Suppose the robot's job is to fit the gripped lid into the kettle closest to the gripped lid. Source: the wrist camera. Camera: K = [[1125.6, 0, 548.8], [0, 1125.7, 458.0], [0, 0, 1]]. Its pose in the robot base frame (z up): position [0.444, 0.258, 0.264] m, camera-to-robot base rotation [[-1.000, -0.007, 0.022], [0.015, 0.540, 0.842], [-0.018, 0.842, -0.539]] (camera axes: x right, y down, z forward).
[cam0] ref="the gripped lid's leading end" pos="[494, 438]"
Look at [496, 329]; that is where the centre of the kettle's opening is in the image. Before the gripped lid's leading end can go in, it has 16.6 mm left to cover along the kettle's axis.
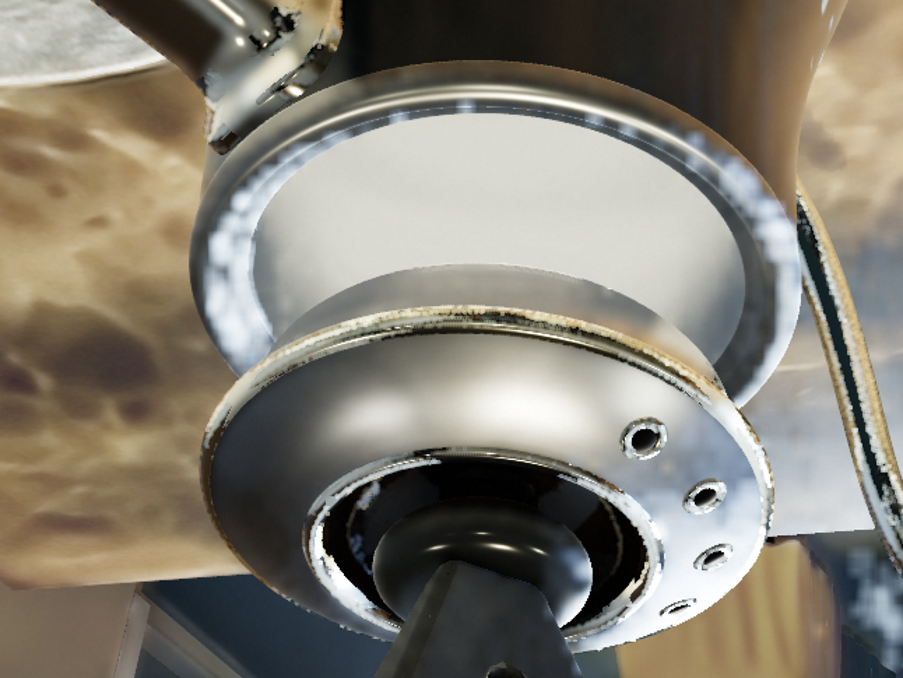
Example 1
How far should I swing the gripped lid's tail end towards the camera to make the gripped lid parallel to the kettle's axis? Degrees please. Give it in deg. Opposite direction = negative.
-6

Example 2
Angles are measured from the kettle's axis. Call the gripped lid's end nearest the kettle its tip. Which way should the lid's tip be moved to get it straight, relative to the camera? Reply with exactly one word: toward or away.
toward

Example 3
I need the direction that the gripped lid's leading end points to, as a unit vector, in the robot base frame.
[-0.01, 0.10, -0.99]

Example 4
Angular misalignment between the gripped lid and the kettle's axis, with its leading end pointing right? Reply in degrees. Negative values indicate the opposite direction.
+1

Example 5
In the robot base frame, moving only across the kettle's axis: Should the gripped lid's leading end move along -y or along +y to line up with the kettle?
-y

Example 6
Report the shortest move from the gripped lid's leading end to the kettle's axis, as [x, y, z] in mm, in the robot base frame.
[0.1, -4.9, 0.0]

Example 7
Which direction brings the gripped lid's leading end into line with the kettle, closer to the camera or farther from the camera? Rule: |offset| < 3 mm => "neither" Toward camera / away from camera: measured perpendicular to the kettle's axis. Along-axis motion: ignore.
closer

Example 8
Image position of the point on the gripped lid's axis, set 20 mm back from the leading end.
[484, 550]

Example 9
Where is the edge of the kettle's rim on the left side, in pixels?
[215, 312]

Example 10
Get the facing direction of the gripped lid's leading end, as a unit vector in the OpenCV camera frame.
[0.03, -0.78, 0.62]

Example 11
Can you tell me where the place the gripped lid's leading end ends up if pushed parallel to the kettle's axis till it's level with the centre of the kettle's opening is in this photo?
[498, 349]

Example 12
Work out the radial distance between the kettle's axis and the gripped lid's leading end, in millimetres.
5 mm
